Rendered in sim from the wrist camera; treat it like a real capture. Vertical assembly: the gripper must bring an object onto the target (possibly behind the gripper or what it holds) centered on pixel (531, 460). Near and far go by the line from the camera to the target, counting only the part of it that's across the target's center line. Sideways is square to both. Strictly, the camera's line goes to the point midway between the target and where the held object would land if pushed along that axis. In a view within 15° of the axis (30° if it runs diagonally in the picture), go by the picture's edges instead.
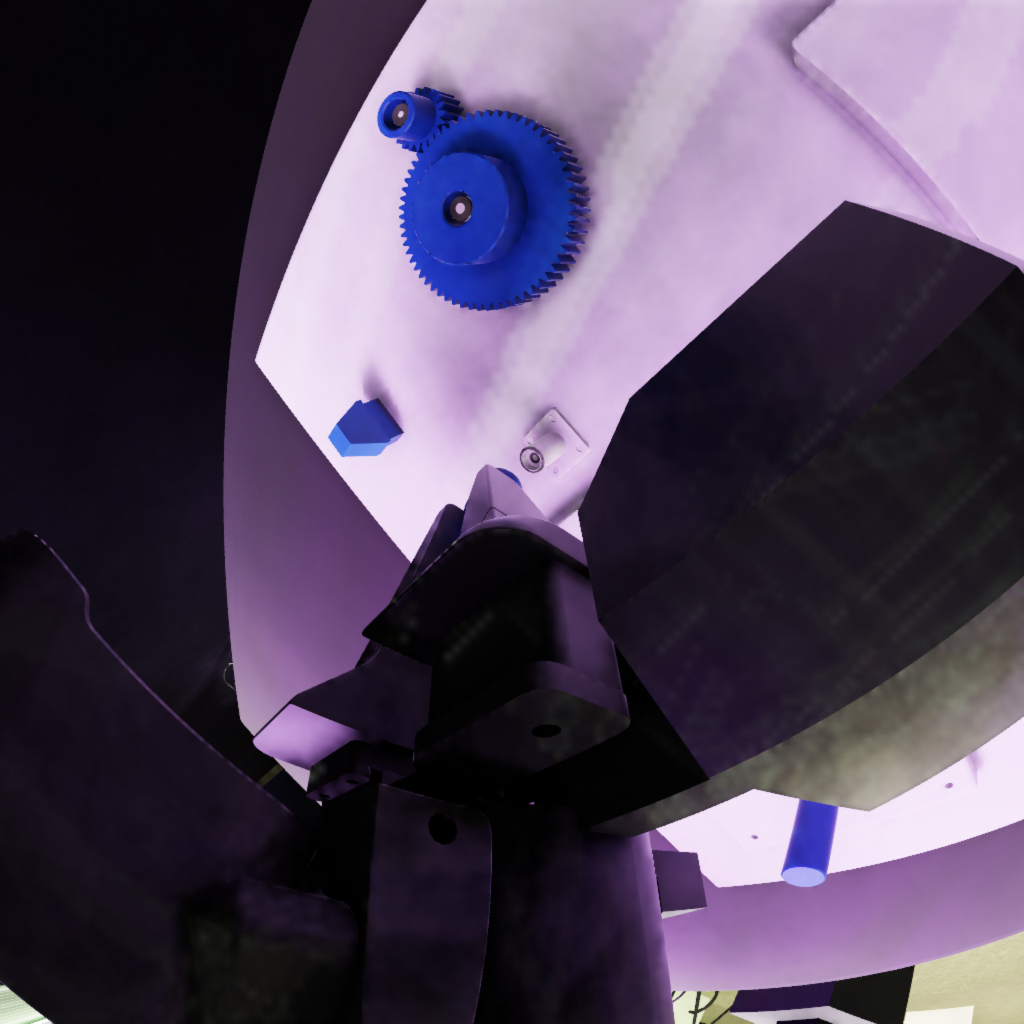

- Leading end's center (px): [498, 489]
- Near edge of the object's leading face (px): [516, 474]
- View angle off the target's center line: 37 degrees
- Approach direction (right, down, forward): [0.52, -0.41, 0.75]
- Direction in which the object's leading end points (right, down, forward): [0.15, -0.48, 0.86]
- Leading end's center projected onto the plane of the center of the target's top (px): [516, 476]
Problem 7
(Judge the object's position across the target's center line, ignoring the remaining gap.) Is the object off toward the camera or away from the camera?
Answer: away from the camera
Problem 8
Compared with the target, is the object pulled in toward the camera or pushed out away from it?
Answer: Pushed out
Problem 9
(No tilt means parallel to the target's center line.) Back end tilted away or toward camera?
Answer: toward
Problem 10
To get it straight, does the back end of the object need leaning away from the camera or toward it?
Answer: Away from the camera
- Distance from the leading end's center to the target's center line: 8.2 mm
